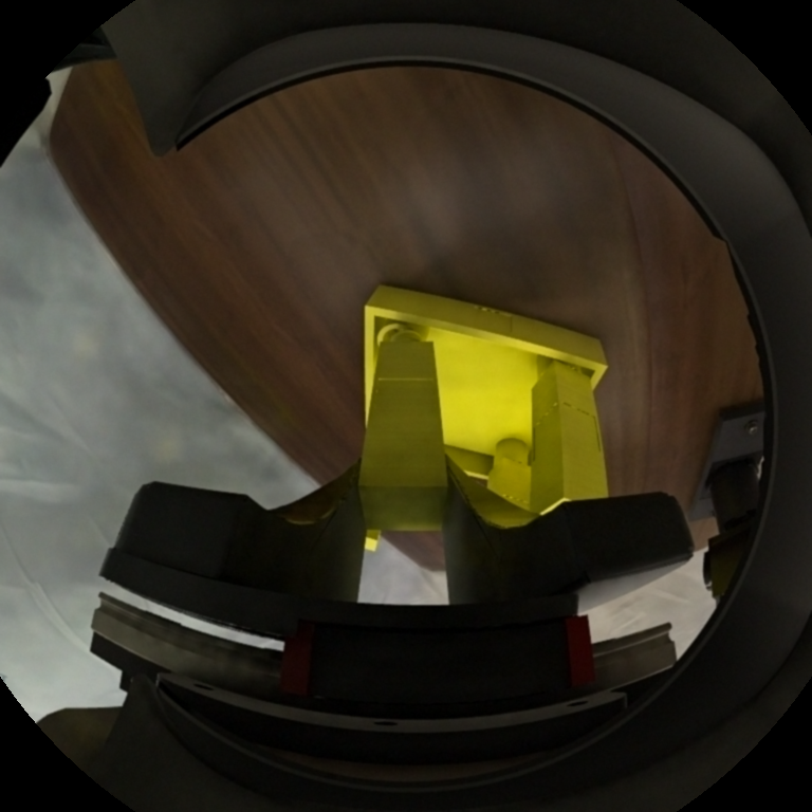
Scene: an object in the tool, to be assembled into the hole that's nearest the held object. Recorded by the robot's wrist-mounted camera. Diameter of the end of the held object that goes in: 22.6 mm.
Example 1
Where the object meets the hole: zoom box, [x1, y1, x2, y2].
[300, 290, 470, 460]
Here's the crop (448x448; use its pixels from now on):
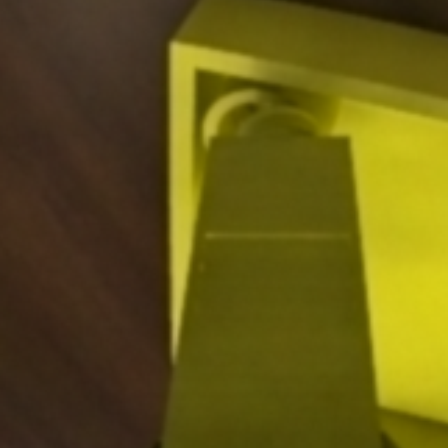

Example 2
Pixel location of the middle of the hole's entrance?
(262, 142)

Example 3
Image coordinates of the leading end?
(282, 139)

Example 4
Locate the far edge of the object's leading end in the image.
(268, 173)

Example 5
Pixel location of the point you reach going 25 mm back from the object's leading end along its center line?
(281, 193)

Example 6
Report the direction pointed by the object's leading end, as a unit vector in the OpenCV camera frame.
[0.01, -0.63, 0.77]

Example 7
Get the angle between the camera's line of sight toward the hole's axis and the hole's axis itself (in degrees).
40

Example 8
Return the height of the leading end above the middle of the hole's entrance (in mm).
5.6

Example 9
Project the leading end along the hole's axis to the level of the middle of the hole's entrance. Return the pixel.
(287, 126)

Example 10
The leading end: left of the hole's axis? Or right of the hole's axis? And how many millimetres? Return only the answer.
4.2 mm right

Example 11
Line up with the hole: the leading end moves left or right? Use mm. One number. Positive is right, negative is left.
-4.2

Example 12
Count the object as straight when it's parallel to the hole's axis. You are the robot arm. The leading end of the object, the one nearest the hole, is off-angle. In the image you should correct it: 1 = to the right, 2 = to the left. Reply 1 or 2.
1

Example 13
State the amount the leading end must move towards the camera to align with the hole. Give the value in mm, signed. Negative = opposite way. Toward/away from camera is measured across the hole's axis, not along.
-7.9

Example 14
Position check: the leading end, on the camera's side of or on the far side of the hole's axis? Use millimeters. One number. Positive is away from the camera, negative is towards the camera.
-7.9

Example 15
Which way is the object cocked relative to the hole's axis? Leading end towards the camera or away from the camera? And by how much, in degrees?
12 degrees away

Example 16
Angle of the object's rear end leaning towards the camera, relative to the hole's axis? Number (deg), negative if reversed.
+12
